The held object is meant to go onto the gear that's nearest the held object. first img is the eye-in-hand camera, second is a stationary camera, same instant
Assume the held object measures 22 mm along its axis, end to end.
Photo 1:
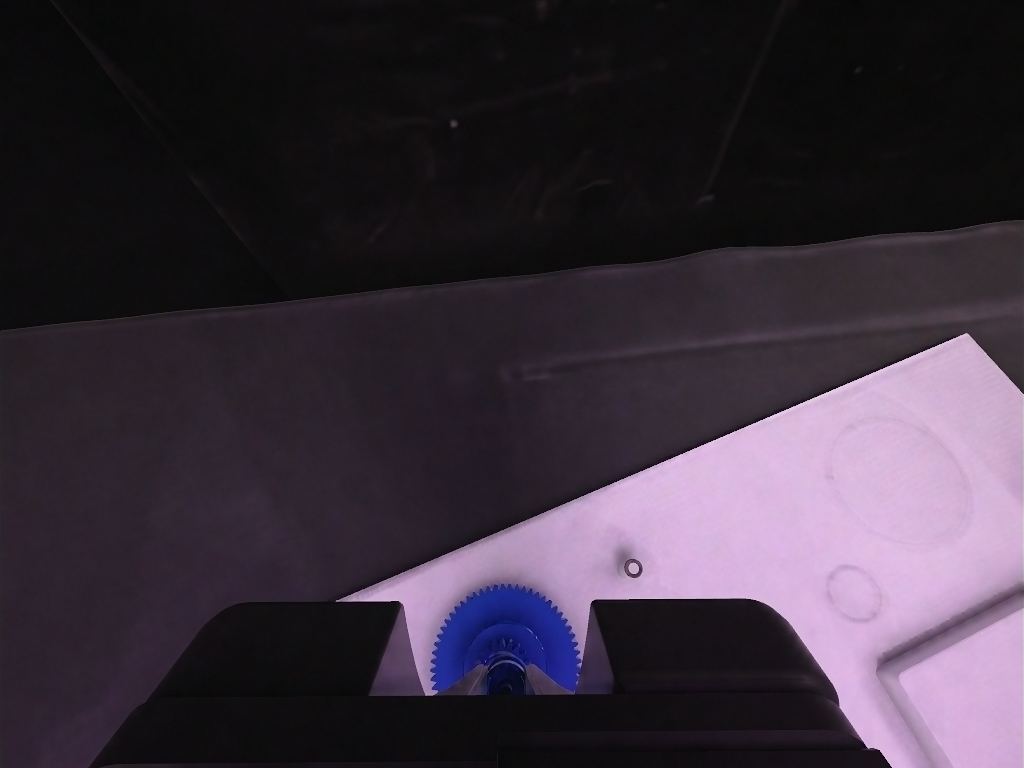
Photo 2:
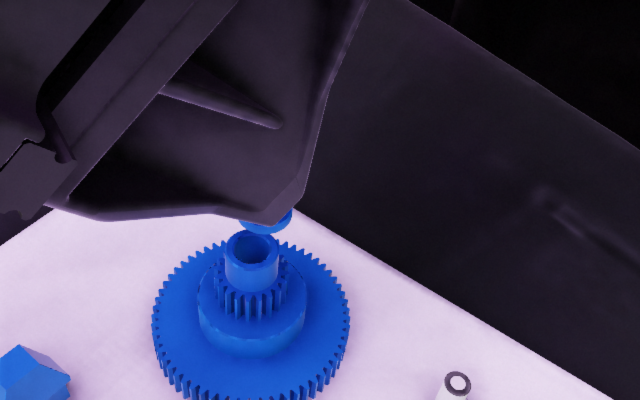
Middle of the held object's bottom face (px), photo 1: (506, 680)
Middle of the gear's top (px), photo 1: (501, 679)
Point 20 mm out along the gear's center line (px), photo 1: (498, 690)
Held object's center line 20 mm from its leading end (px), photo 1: (505, 692)
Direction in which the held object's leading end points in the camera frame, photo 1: [0.00, 0.40, 0.92]
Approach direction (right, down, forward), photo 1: [0.02, 0.40, 0.92]
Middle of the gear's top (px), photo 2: (252, 248)
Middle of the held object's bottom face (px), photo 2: (264, 214)
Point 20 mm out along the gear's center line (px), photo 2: (252, 199)
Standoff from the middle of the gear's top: 16 mm
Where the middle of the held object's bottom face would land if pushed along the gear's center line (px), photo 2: (263, 251)
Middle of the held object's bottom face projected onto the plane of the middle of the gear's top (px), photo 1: (508, 672)
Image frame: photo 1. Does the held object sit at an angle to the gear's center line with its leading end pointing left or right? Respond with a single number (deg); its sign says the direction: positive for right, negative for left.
-1
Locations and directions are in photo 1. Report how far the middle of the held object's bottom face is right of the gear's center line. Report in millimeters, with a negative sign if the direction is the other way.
3
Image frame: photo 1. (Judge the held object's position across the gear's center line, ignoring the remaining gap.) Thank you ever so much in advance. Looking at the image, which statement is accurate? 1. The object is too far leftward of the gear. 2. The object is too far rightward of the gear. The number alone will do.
2
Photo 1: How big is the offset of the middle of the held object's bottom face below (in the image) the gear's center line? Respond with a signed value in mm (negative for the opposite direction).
-2
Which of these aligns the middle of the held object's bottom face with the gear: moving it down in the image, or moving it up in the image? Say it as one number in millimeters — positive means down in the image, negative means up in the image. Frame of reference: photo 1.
2
